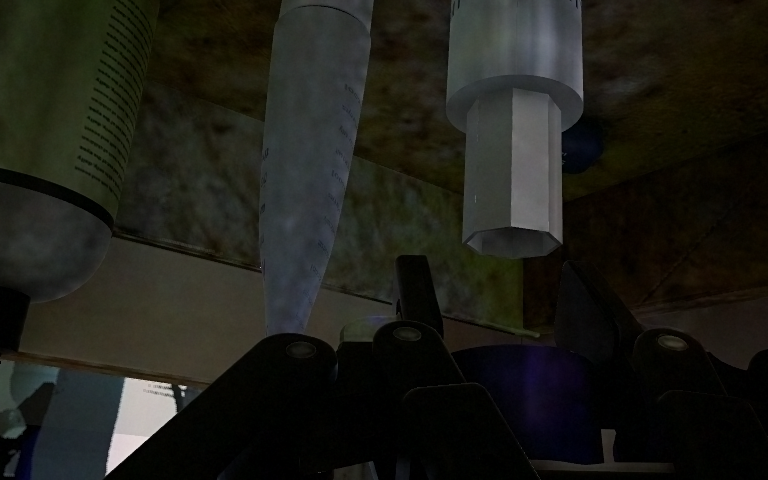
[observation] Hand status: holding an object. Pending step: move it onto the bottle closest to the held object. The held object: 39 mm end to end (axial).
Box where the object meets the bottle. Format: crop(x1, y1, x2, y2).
crop(280, 70, 690, 480)
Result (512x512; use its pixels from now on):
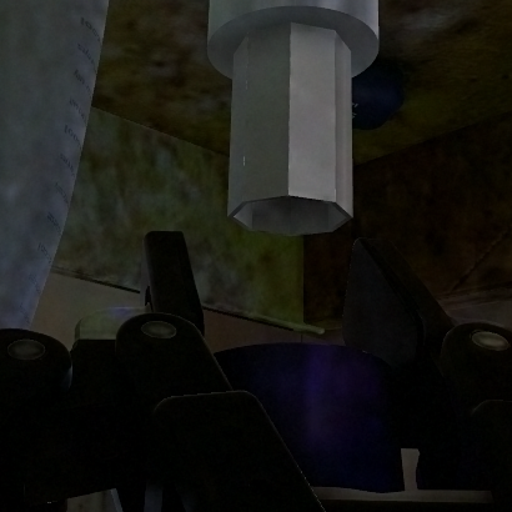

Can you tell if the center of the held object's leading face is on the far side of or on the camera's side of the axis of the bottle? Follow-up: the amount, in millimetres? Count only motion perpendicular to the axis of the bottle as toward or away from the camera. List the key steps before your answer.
Leading end at (284, 376), bottle at (289, 217)
Gap along the axis ≈ 32.9 mm
Pushed straight on, it lands at (287, 194)
Its miss has a component of 22.5 px towards the camera
Scale that way ≈ 1.84 px/mm
Offset = 22.5 / 1.84 = 12.2 mm
Answer: camera's side, 12.2 mm

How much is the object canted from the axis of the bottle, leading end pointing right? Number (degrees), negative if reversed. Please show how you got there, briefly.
Leading end at (284, 376)
10 mm back along its center line: (288, 436)
If it were straight, that would be at (283, 437)
The difference has a component of 4.7 px right
At about 6.19 px/mm, that's 4.7 / 6.19 = 0.8 mm
Its rear end leans asin(0.8 / 10) = 5° that way, so its leading end points left
Answer: -5

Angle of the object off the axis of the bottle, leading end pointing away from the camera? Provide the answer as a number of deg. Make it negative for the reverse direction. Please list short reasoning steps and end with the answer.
If it were straight, the object would be seen about 81° from end-on
It's seen about 72° from end-on
Its rear end leans 81 - 72 = 9° towards the camera, so its leading end points away from the camera
Answer: 9

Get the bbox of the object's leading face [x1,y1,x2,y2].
[179, 341, 392, 406]

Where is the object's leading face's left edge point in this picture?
(180, 379)

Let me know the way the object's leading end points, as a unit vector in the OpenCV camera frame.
[0.02, -0.88, 0.47]

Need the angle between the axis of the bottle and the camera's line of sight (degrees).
71 degrees

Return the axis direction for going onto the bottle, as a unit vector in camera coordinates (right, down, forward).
[0.07, -0.94, 0.33]

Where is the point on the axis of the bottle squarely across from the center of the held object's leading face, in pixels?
(287, 388)
